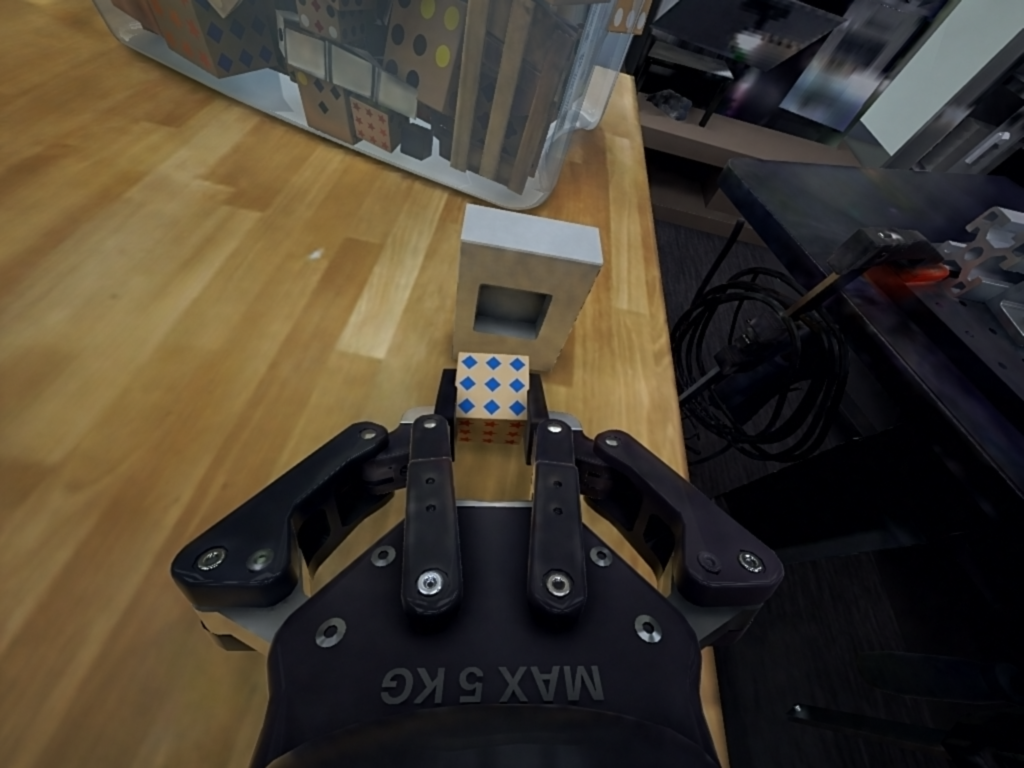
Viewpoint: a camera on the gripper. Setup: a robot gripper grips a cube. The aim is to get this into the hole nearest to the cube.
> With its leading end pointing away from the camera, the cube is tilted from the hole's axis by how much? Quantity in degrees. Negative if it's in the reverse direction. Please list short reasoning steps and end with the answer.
Leading end at x=493, y=369
30 mm back along its center line: x=488, y=431
If it were straight, that would be at x=488, y=429
The difference has a component of 2.5 px further from the camera
At about 1.02 px/mm, that's 2.5 / 1.02 = 2.5 mm
Its back end leans asin(2.5 / 30) = 5° that way, so its leading end points nearer to the camera
So: -5
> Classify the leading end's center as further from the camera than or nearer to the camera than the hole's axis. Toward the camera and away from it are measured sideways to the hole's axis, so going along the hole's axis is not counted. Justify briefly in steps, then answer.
Leading end at x=493, y=369, hole at x=510, y=314
Gap along the axis ≈ 28.9 mm
Pushed straight in, it lands at x=496, y=321
Its miss has a component of 8.5 px further from the camera
Scale that way ≈ 1.38 px/mm
Offset = 8.5 / 1.38 = 6.2 mm
So: Further
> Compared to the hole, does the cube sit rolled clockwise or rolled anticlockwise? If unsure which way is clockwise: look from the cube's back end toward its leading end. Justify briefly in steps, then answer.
Across its leading end, its midline runs from x=460, y=367 to x=525, y=371
Matched to the hole, that would run from x=460, y=365 to x=524, y=373
So it's rolled about 5° anticlockwise
So: Anticlockwise
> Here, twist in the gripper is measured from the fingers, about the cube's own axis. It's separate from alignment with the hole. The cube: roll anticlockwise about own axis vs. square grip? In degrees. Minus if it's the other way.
-1
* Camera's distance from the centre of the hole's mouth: 18.6 cm
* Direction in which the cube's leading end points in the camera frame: [0.04, -0.89, 0.46]
